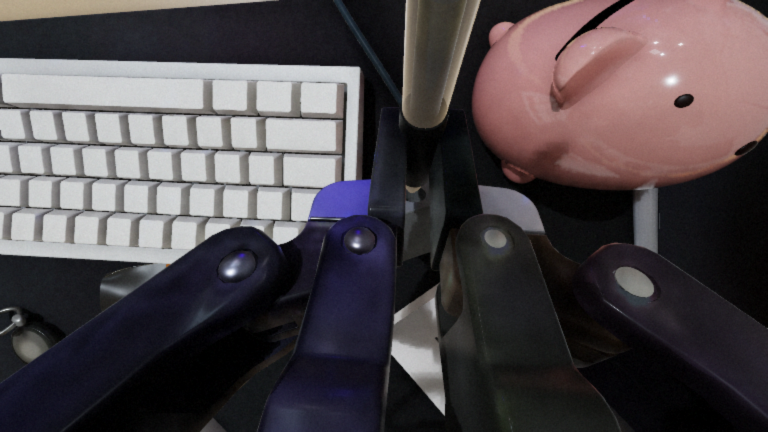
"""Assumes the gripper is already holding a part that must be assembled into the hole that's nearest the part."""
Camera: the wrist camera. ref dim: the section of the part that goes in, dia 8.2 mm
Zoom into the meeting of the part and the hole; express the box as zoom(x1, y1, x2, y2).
zoom(350, 90, 500, 240)
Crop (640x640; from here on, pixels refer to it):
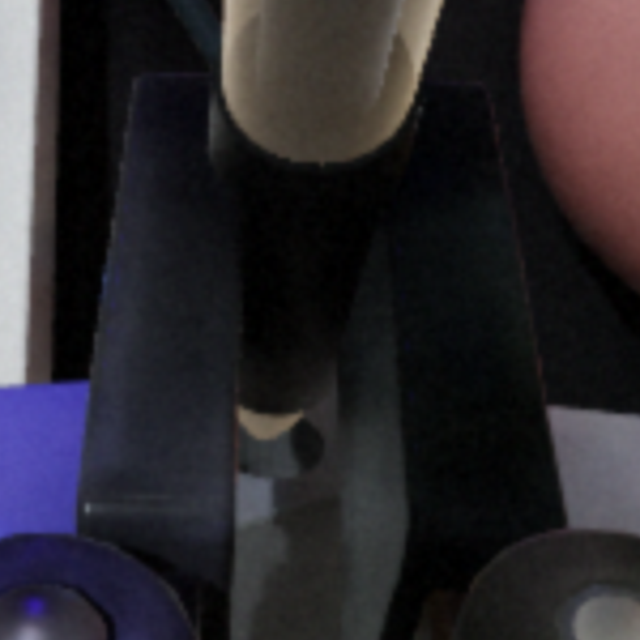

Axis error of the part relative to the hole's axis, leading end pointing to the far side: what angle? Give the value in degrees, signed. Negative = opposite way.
33

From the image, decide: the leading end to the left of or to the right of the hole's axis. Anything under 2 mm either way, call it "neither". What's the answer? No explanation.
neither

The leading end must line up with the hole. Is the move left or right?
right

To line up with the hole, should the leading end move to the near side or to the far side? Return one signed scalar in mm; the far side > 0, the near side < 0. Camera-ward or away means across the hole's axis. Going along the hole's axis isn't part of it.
3.5

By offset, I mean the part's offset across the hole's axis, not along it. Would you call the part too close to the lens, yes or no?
Yes
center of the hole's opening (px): (269, 442)
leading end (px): (264, 420)
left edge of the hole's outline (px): (214, 437)
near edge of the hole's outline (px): (266, 478)
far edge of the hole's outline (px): (273, 409)
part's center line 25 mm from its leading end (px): (281, 315)
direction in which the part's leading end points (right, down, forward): [0.05, 0.22, 0.97]
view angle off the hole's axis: 51°
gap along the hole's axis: 5.5 mm
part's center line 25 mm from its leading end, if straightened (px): (289, 176)
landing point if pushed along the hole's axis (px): (260, 464)
